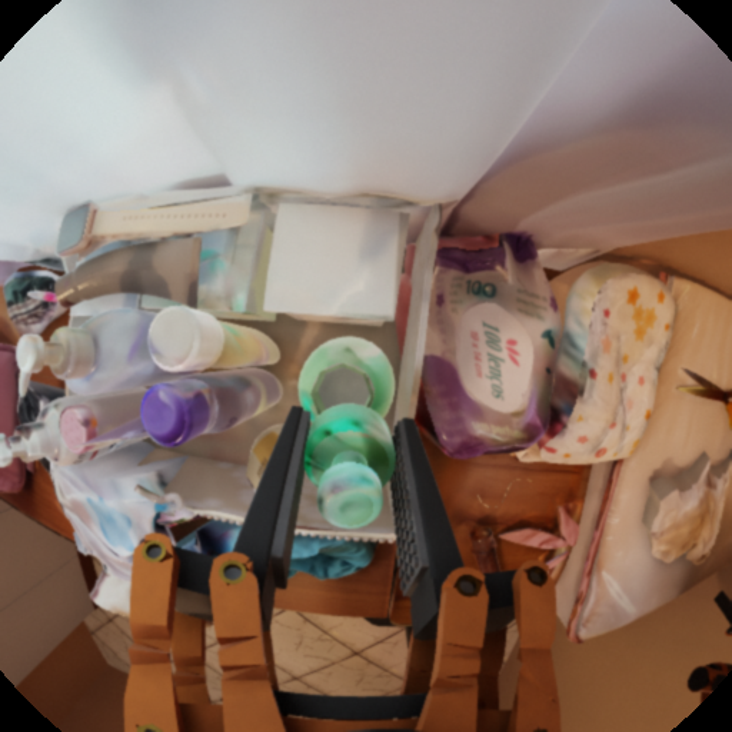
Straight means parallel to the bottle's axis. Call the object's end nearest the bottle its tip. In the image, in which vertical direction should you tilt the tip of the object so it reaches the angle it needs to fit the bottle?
Down

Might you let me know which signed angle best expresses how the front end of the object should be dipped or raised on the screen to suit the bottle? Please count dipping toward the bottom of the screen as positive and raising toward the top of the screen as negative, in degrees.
+12.8°

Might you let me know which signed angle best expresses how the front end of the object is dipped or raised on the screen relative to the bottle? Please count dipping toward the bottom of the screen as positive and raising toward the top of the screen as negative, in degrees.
-12.8°

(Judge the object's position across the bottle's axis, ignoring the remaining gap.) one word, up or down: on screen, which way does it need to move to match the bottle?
up

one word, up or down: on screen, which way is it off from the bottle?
down

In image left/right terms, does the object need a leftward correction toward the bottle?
Yes

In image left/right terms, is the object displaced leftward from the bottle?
No

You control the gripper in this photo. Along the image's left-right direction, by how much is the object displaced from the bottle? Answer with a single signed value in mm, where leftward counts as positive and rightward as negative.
-3.7 mm

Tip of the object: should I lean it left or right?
Right.

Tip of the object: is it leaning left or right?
Left.
